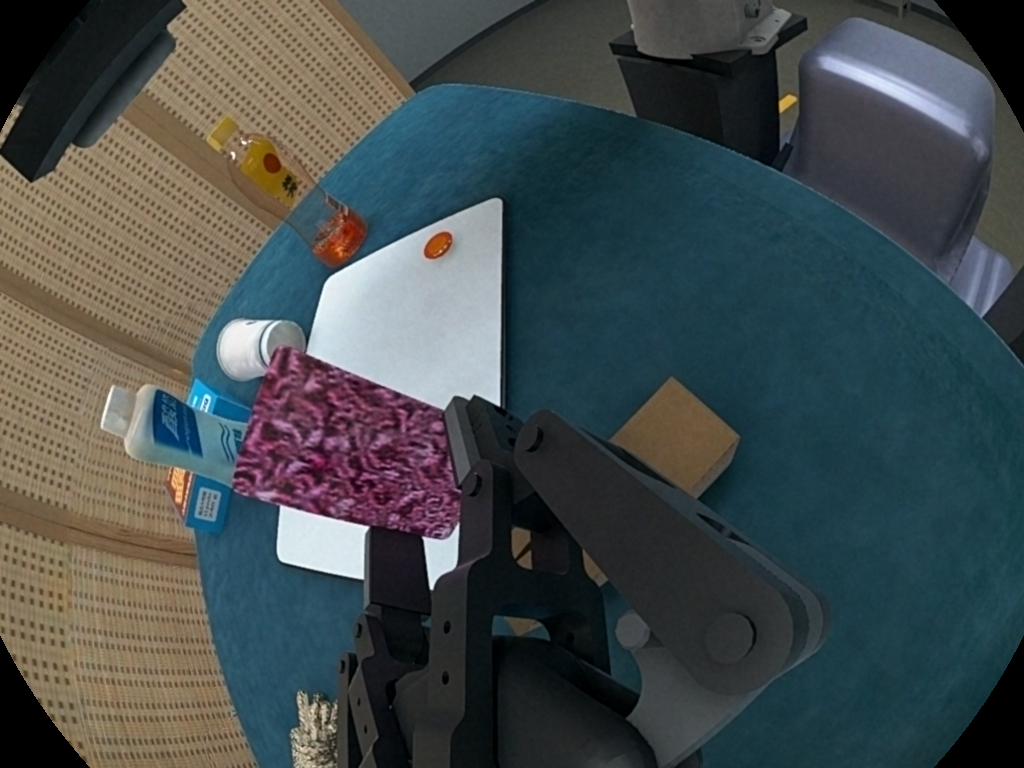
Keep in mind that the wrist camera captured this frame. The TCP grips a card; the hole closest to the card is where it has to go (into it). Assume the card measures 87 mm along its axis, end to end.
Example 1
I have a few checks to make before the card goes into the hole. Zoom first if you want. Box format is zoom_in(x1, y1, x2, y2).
zoom_in(70, 150, 680, 760)
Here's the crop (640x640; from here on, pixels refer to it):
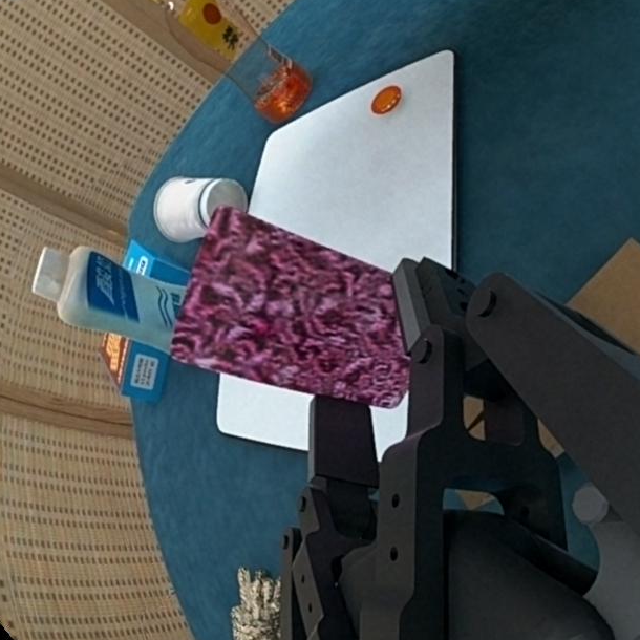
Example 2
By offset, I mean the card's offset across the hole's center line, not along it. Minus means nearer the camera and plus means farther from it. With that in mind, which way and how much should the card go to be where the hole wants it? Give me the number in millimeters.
-28 mm
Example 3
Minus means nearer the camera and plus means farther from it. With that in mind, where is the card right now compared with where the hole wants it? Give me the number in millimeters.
+28 mm
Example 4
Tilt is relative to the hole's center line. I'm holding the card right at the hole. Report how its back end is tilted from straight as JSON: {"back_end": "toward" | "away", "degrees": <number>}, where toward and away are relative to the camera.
{"back_end": "away", "degrees": 23}
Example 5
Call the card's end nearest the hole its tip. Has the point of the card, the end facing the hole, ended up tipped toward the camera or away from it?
Toward the camera
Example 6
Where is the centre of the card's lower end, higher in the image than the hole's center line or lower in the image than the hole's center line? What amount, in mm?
2 mm higher
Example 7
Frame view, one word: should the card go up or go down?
down
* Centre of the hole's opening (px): (516, 383)
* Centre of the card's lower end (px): (432, 359)
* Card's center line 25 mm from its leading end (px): (372, 344)
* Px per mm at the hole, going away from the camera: 2.6
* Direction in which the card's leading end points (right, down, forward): [0.75, 0.35, 0.57]
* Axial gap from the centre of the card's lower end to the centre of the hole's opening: 14 mm
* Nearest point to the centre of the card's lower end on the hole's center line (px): (501, 381)
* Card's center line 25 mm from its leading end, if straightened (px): (391, 349)
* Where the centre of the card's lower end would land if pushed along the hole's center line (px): (450, 364)
